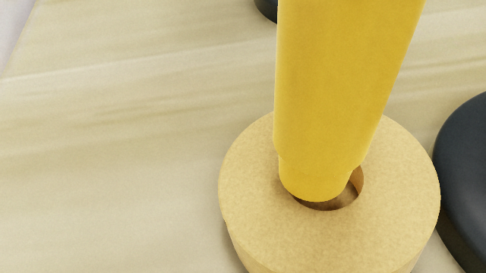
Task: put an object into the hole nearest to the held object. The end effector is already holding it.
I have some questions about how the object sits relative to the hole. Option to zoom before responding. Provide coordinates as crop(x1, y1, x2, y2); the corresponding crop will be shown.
crop(150, 0, 420, 270)
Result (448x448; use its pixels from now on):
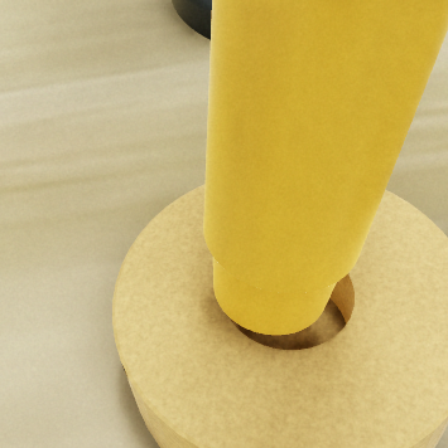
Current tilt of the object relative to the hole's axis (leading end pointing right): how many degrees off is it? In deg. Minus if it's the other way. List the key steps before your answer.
Leading end at (269, 288)
50 mm back along its center line: (308, 100)
If it were straight, that would be at (269, 110)
The difference has a component of 38.3 px right
At about 6.5 px/mm, that's 38.3 / 6.5 = 5.9 mm
Its rear end leans asin(5.9 / 50) = 7° that way, so its leading end points left
Answer: -7
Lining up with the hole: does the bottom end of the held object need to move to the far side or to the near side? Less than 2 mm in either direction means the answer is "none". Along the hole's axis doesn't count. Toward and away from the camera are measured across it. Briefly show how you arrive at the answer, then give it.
Leading end at (269, 288), hole at (287, 292)
Gap along the axis ≈ 4.8 mm
Pushed straight in, it lands at (269, 300)
Its miss has a component of 9.3 px to the near side
Scale that way ≈ 3.77 px/mm
Offset = 9.3 / 3.77 = 2.5 mm
Answer: Far side
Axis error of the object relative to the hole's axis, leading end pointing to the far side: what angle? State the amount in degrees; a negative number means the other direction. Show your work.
Leading end at (269, 288)
50 mm back along its center line: (308, 100)
If it were straight, that would be at (269, 110)
The difference has a component of 11.9 px to the far side
At about 4.16 px/mm, that's 11.9 / 4.16 = 2.9 mm
Its rear end leans asin(2.9 / 50) = 3° that way, so its leading end points to the near side
Answer: -3
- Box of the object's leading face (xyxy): [213, 245, 326, 337]
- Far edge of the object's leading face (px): (270, 246)
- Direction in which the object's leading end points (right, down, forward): [0.01, 0.67, 0.74]
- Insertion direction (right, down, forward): [0.14, 0.63, 0.76]
